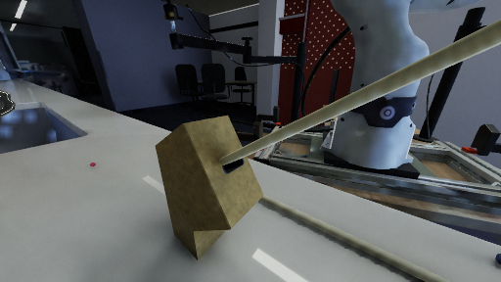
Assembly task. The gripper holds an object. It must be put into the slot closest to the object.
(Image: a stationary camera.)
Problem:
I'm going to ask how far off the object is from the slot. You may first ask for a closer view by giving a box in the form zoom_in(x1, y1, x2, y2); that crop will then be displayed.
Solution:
zoom_in(170, 60, 330, 220)
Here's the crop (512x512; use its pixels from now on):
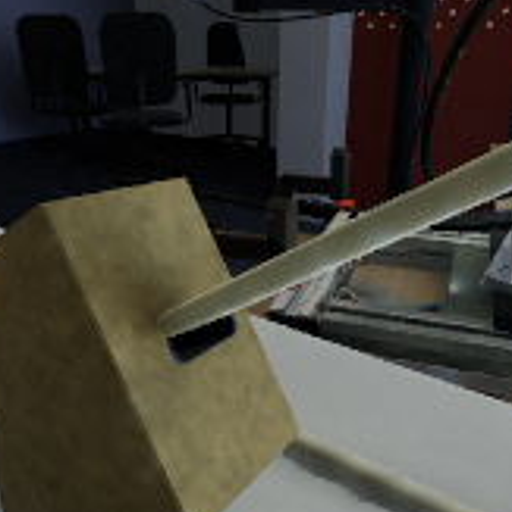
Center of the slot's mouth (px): x=204, y=332
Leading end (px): x=183, y=320
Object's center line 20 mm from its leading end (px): x=279, y=275
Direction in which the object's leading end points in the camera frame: [-0.65, 0.34, 0.68]
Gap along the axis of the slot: 2.1 mm
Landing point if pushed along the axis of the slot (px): x=173, y=324
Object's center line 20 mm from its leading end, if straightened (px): x=292, y=275
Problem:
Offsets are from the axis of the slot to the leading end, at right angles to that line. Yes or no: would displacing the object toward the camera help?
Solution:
No
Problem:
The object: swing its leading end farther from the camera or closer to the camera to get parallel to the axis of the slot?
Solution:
Closer
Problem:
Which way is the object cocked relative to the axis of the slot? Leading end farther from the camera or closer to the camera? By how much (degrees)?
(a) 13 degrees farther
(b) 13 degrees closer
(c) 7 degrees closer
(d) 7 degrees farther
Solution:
d
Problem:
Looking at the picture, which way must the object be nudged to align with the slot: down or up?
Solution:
Down
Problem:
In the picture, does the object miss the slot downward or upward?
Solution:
It misses upward in the picture.
